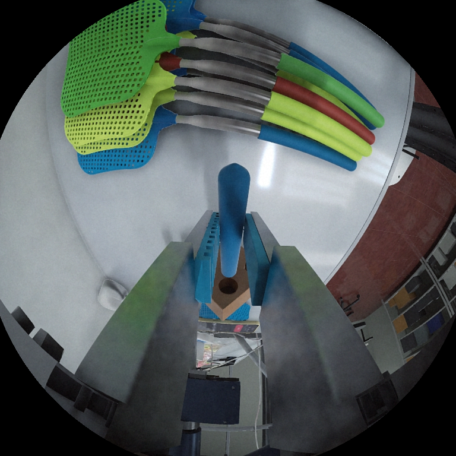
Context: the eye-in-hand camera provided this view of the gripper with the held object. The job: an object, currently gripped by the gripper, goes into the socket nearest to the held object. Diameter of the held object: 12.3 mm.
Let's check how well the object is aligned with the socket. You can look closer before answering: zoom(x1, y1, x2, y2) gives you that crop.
zoom(170, 220, 280, 330)
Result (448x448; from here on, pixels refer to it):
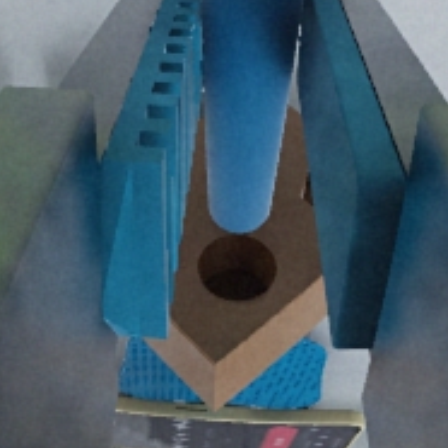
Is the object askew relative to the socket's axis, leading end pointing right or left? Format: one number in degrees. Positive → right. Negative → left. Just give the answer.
0
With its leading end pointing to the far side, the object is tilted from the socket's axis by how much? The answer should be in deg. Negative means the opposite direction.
15
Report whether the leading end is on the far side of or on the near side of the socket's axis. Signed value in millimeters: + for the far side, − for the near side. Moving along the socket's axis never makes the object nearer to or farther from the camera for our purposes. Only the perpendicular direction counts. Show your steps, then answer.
Leading end at x=239, y=204, socket at x=237, y=267
Gap along the axis ≈ 16.8 mm
Pushed straight in, it lands at x=236, y=251
Its miss has a component of 15.8 px to the far side
Scale that way ≈ 3.87 px/mm
Offset = 15.8 / 3.87 = 4.1 mm
Final answer: 4.1
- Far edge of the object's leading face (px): x=241, y=176
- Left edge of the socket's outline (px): x=197, y=264
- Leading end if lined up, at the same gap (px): x=240, y=221
